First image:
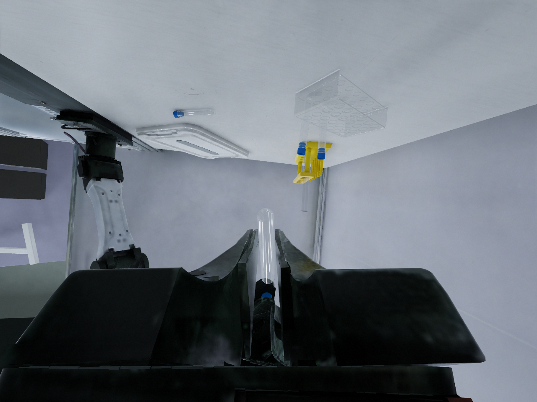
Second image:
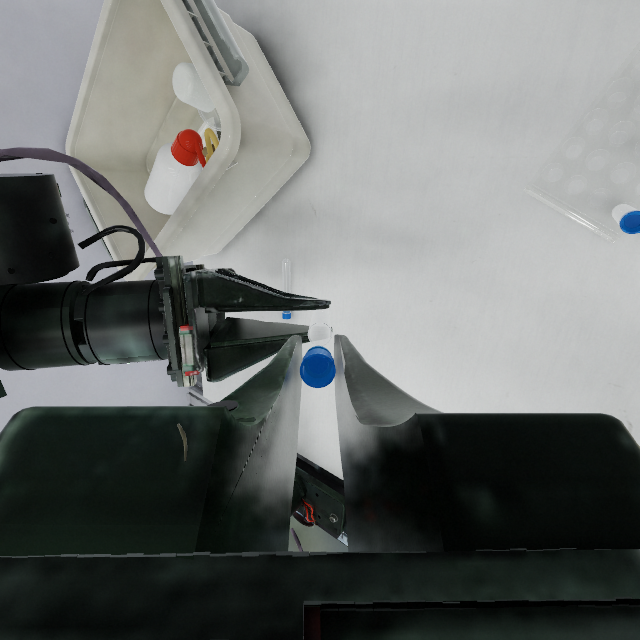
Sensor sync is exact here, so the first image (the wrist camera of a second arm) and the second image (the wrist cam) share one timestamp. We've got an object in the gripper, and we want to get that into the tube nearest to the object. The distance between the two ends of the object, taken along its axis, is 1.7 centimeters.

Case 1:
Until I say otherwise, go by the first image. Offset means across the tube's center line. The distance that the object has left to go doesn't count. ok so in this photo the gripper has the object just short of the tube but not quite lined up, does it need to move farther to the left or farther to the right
farther to the right
